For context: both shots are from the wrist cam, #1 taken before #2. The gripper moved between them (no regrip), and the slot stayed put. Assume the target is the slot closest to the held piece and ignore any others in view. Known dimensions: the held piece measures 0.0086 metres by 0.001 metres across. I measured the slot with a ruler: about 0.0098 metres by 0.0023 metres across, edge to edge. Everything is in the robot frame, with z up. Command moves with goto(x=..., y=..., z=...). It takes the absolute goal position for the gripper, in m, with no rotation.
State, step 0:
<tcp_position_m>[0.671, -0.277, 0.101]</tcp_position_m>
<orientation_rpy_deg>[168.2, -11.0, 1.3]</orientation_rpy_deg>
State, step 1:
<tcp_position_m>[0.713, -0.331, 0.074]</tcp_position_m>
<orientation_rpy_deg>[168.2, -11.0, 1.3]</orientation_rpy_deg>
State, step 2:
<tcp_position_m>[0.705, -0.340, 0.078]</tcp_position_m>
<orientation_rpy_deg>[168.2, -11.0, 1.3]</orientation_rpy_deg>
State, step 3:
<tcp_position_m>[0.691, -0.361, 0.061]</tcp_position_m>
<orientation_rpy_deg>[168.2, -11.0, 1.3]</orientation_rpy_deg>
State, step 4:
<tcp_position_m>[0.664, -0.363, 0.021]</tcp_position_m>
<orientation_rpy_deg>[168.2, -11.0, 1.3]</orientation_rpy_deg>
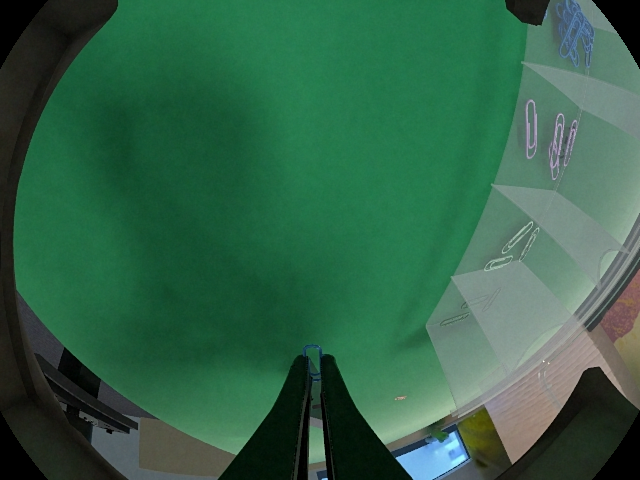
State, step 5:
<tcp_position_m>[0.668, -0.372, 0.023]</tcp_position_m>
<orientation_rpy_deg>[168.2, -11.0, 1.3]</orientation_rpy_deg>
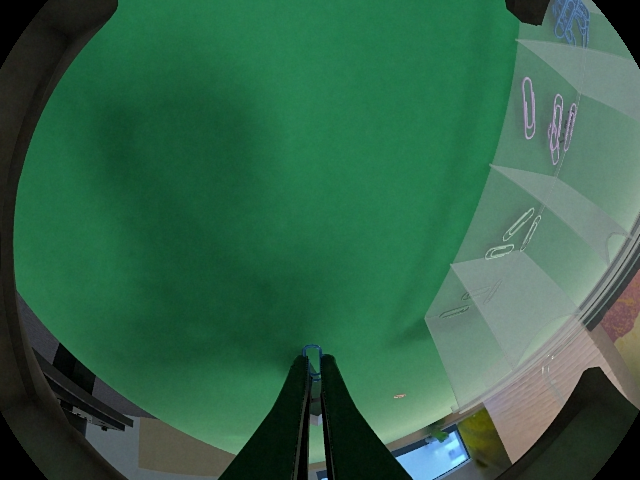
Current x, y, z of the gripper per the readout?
[0.668, -0.372, 0.023]
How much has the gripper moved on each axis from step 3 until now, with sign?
[-0.023, -0.011, -0.038]
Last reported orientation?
[168.2, -11.0, 1.3]
